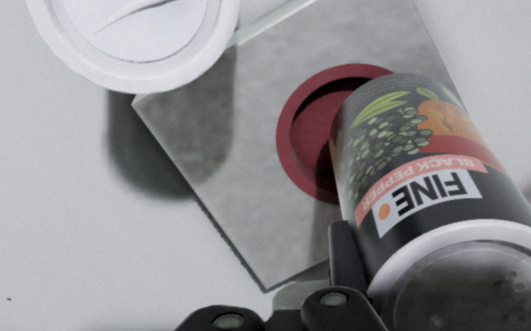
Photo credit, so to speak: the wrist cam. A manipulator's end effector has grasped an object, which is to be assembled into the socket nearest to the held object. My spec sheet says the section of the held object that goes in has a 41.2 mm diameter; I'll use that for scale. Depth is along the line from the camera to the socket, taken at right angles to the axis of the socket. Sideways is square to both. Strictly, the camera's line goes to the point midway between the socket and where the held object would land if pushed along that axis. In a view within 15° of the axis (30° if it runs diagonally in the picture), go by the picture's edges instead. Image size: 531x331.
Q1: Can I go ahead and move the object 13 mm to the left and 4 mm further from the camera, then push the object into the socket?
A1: Yes. It's already straight, so go ahead.
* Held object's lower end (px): (398, 139)
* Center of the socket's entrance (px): (352, 138)
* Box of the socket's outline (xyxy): [289, 76, 415, 194]
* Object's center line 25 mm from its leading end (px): (413, 175)
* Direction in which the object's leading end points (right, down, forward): [-0.04, -0.47, 0.88]
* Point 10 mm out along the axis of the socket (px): (356, 150)
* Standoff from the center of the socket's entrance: 20 mm
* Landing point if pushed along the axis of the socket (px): (387, 114)
